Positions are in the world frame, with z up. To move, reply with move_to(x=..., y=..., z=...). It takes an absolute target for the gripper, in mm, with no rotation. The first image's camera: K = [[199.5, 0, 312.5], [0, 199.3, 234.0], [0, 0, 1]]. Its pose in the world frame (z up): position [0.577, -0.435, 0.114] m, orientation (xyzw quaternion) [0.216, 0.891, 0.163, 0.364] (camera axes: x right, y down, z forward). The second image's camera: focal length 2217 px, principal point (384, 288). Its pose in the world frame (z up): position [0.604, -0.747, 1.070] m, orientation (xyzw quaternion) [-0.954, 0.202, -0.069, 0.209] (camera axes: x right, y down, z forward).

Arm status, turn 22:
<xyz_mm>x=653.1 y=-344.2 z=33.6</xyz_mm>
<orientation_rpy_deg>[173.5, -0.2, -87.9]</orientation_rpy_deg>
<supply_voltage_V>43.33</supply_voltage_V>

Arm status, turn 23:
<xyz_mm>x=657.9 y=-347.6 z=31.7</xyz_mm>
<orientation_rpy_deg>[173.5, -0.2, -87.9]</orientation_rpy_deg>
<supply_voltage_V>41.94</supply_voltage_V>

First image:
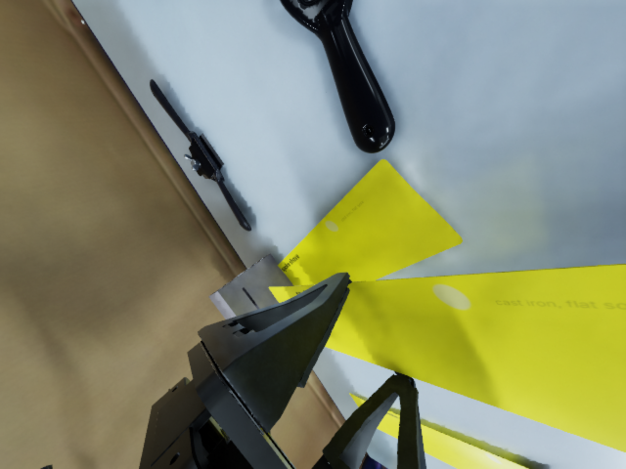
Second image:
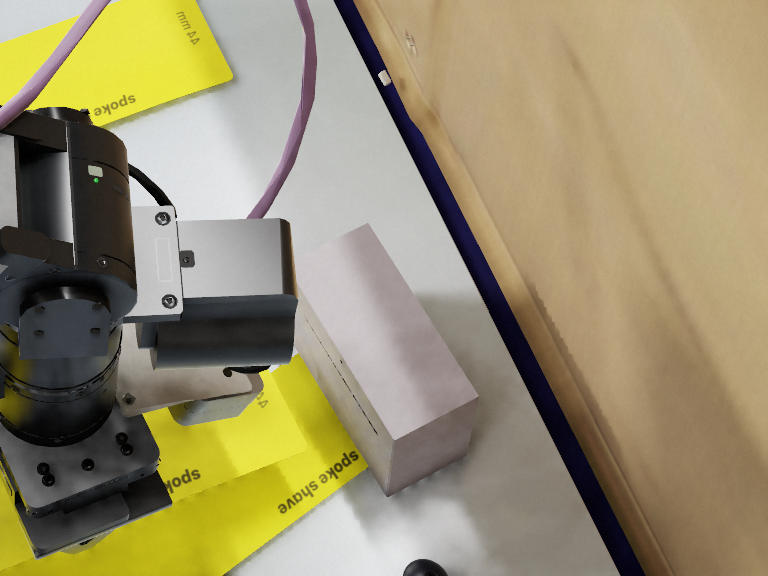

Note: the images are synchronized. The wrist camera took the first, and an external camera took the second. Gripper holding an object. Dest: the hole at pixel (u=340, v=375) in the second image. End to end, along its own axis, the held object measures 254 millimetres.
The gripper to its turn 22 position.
move_to(x=653.1, y=-344.2, z=33.6)
